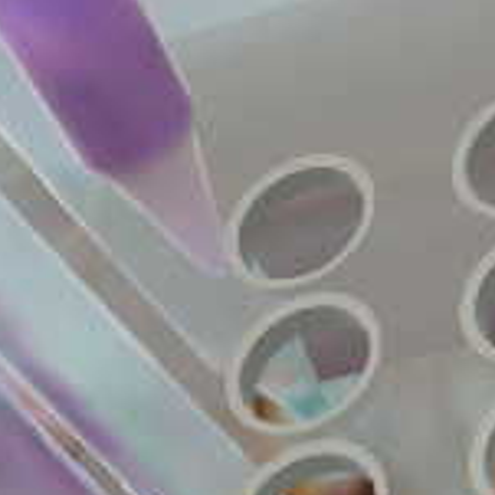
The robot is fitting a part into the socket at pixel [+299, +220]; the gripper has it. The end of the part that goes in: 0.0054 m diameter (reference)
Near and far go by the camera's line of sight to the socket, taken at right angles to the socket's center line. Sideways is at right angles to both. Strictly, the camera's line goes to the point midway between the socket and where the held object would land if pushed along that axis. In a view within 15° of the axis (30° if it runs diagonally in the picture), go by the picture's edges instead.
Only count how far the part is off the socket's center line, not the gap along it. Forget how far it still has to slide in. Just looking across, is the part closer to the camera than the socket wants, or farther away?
closer
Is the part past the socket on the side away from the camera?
No
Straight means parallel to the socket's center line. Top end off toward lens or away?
away
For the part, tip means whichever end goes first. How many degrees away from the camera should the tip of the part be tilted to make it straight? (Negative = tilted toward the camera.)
13°
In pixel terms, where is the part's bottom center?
(222, 275)
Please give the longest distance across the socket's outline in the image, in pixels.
139 px
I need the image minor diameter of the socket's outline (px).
96 px
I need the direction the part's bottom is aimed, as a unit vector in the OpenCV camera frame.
[0.40, 0.73, 0.55]
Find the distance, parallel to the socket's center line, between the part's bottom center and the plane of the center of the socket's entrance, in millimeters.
3.7 mm
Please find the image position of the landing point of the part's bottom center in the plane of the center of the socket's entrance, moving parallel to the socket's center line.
(242, 301)
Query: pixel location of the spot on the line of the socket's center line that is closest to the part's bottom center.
(280, 194)
